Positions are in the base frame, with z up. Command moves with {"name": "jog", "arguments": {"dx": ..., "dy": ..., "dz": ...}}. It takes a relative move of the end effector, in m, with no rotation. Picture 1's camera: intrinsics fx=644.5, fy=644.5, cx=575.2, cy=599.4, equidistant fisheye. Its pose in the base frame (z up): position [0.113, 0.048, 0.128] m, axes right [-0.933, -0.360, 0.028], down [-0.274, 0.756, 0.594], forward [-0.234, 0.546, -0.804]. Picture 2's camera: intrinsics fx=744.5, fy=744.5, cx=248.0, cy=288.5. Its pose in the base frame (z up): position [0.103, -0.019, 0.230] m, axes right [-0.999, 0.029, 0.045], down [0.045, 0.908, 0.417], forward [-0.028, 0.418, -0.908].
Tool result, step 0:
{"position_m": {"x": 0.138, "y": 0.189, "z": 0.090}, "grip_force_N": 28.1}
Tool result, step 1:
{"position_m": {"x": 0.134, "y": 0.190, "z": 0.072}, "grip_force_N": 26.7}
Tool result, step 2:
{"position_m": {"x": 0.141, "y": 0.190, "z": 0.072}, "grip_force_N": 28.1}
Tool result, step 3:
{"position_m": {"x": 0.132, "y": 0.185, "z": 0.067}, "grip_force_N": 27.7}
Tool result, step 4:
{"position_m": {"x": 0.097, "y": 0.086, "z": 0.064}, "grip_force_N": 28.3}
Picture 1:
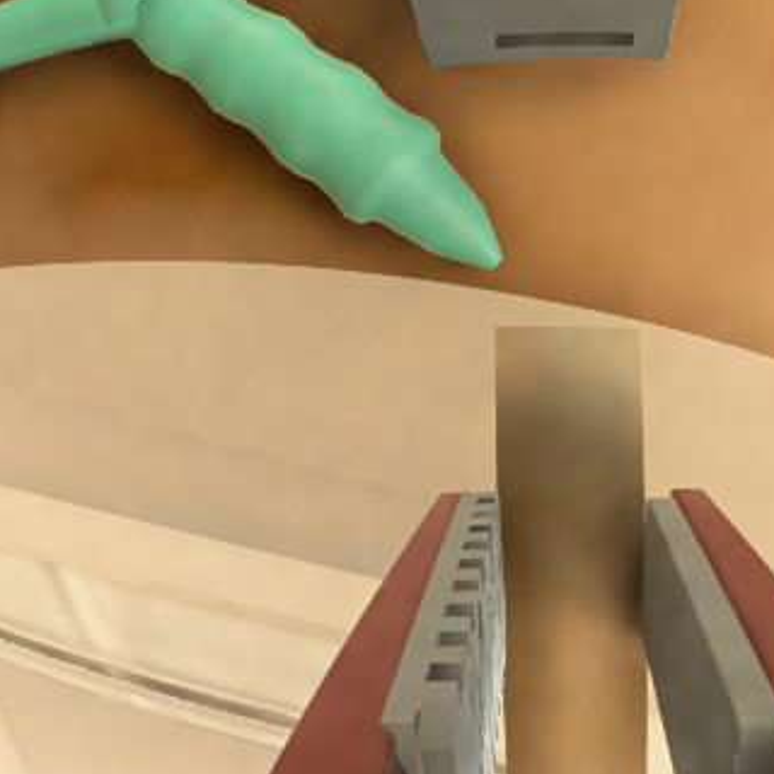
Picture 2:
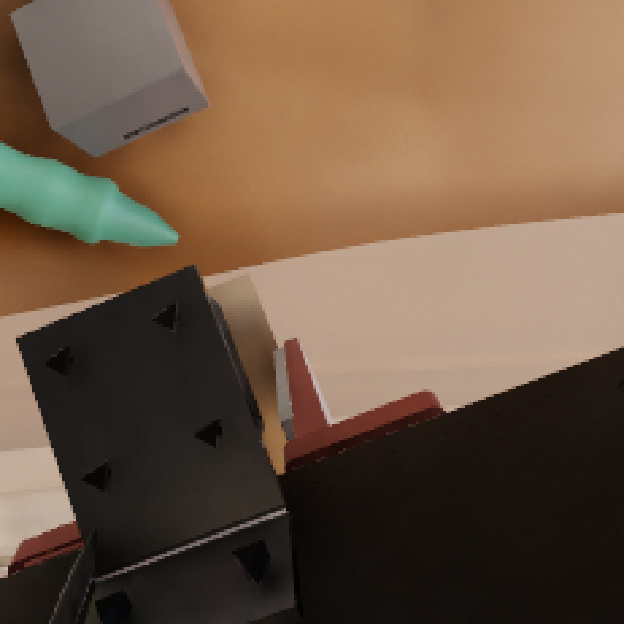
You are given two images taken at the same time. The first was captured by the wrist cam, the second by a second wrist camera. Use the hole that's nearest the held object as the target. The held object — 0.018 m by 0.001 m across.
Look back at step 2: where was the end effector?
{"x": 0.141, "y": 0.190, "z": 0.072}
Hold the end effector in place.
{"name": "jog", "arguments": {"dx": 0.000, "dy": 0.000, "dz": 0.000}}
